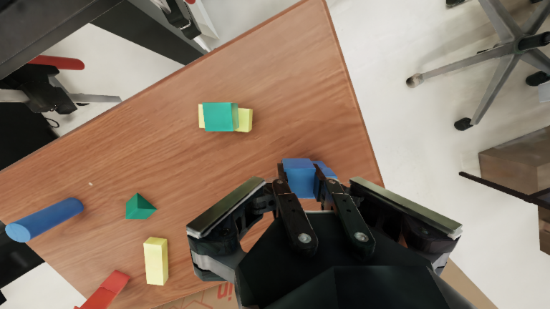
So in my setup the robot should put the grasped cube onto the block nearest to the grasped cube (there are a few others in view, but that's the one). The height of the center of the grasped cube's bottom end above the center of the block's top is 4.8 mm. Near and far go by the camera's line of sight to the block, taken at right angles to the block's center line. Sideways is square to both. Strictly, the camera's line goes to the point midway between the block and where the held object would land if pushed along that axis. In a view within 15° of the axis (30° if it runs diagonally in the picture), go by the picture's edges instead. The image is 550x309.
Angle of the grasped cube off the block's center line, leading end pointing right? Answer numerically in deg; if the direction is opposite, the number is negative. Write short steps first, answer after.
Leading end at (295, 171)
20 mm back along its center line: (298, 179)
If it were straight, that would be at (297, 178)
The difference has a component of 0.5 px right
At about 1.03 px/mm, that's 0.5 / 1.03 = 0.5 mm
Its back end leans asin(0.5 / 20) = 1° that way, so its leading end points left
Answer: -1

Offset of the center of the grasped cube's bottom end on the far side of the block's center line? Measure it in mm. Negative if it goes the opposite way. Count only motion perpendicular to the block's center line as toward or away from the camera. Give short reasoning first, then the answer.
Leading end at (295, 171), block at (310, 187)
Gap along the axis ≈ 4.8 mm
Pushed straight on, it lands at (294, 169)
Its miss has a component of 22.1 px to the near side
Scale that way ≈ 0.81 px/mm
Offset = 22.1 / 0.81 = 27.3 mm
Answer: -27.3

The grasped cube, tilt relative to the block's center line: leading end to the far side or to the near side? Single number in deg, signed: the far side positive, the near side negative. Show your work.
Leading end at (295, 171)
20 mm back along its center line: (298, 179)
If it were straight, that would be at (297, 178)
The difference has a component of 0.7 px to the far side
At about 0.94 px/mm, that's 0.7 / 0.94 = 0.7 mm
Its back end leans asin(0.7 / 20) = 2° that way, so its leading end points to the near side
Answer: -2

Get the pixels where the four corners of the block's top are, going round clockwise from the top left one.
(284, 175), (337, 176), (334, 199), (283, 198)

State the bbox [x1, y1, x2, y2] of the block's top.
[283, 175, 337, 199]

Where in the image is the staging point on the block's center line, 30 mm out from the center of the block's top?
(315, 202)

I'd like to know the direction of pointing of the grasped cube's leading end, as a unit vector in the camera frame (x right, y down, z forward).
[-0.03, -0.31, 0.95]

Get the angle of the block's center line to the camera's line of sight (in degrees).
30°
